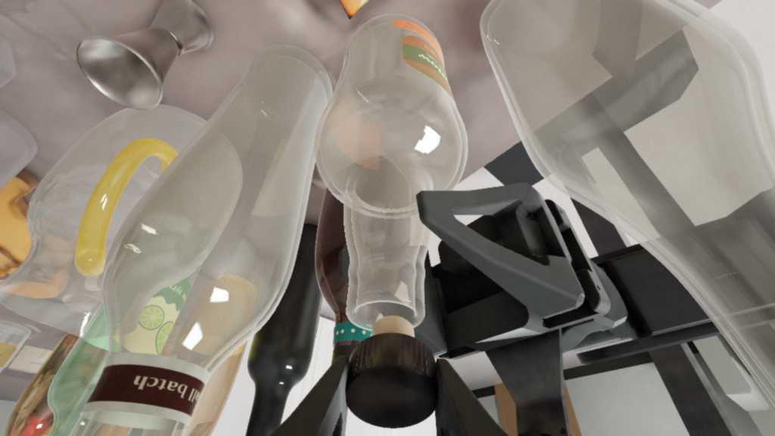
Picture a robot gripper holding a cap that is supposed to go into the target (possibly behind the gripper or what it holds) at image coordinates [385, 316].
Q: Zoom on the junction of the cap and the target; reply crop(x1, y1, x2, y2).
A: crop(310, 266, 480, 436)
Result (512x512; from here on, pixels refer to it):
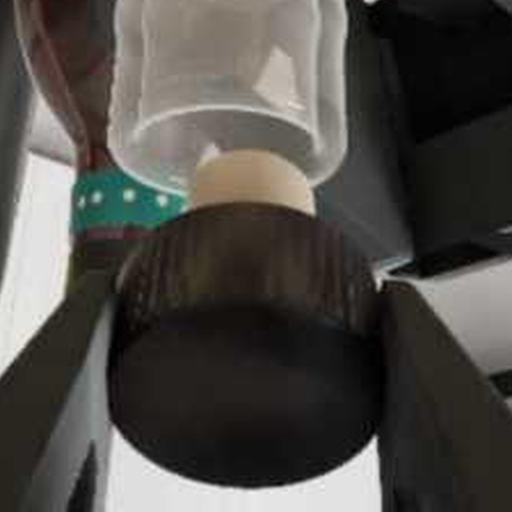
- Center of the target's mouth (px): (226, 153)
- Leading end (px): (249, 194)
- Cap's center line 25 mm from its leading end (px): (245, 381)
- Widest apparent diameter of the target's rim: 183 px
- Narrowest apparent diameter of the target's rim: 80 px
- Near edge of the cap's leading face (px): (251, 145)
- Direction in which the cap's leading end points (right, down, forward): [0.03, -0.42, 0.91]
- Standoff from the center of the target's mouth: 5.2 mm
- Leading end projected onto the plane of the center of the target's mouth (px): (250, 153)
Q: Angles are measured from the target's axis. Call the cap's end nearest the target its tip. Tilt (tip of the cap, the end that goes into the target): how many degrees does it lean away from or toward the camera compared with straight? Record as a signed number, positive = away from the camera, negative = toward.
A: 23°
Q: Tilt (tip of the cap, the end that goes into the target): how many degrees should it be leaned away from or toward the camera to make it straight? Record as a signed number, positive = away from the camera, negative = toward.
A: -23°
